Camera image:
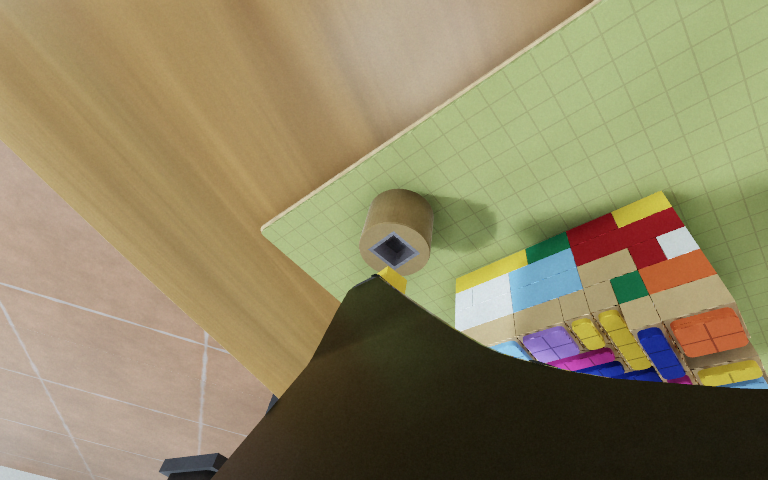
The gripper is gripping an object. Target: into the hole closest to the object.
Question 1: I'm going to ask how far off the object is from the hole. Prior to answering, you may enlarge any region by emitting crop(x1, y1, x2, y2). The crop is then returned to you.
crop(340, 200, 470, 330)
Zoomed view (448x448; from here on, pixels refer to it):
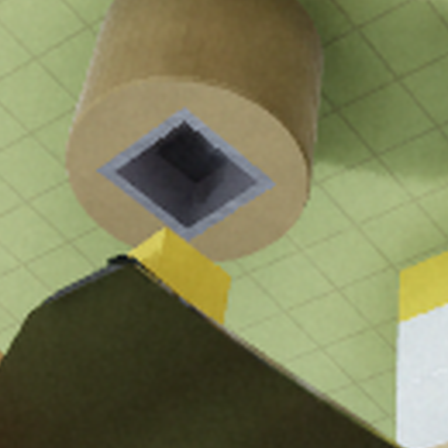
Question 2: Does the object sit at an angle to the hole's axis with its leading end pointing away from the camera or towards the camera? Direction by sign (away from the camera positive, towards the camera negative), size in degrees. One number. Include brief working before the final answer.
If it were straight, the object would be seen about 47° from end-on
It's seen about 47° from end-on
Its back end leans 47 - 47 = 0°
Final answer: 0
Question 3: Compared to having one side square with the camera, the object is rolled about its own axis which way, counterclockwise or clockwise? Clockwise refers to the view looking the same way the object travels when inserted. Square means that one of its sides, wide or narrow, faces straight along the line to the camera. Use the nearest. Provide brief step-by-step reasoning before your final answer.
Across its leading end, its midline runs from (136, 247) to (201, 295)
Square to the camera, that would run from (126, 262) to (212, 280)
So it's rolled about 34° clockwise
Final answer: Clockwise
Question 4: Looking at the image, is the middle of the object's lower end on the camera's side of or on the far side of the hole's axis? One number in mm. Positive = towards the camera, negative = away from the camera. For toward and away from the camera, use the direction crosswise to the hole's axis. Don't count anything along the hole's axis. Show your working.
Leading end at (169, 271), hole at (186, 177)
Gap along the axis ≈ 17.5 mm
Pushed straight in, it lands at (194, 142)
Its miss has a component of 35.4 px towards the camera
Scale that way ≈ 7.46 px/mm
Offset = 35.4 / 7.46 = 4.7 mm
Final answer: 4.7
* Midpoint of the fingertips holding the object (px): (195, 308)
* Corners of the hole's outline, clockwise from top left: (114, 171), (184, 121), (258, 182), (187, 229)
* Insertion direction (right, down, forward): [0.15, -0.65, 0.75]
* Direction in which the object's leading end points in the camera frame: [0.16, -0.65, 0.74]
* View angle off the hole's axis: 43°
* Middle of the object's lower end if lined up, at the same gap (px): (160, 306)
